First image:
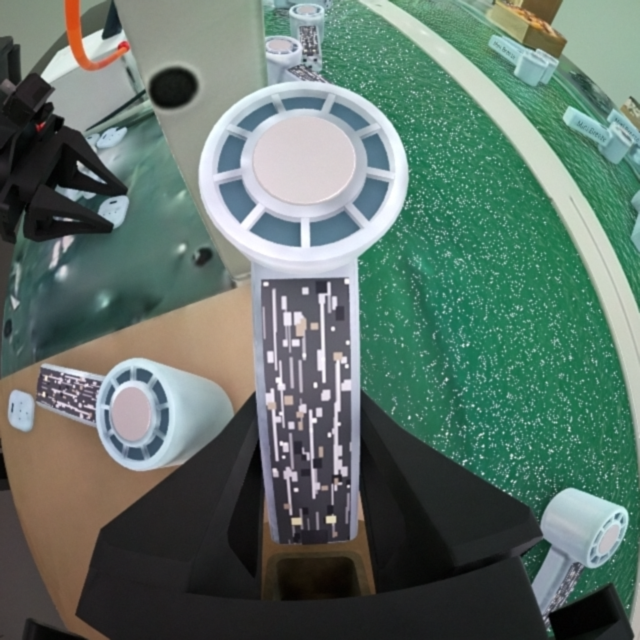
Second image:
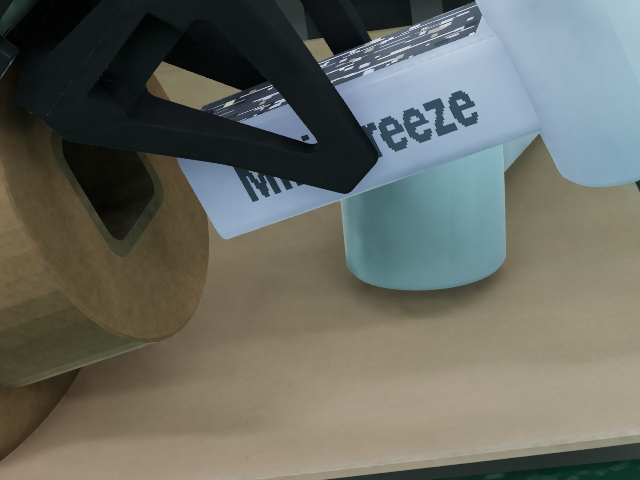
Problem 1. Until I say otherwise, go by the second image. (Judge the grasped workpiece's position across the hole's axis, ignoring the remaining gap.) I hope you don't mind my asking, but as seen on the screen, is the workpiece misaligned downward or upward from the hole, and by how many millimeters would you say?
Downward, 11 mm
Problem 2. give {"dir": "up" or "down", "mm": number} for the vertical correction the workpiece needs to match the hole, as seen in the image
{"dir": "up", "mm": 11}
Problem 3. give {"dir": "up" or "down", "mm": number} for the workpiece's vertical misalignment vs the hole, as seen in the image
{"dir": "down", "mm": 11}
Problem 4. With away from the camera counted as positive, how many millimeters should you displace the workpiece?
-4 mm
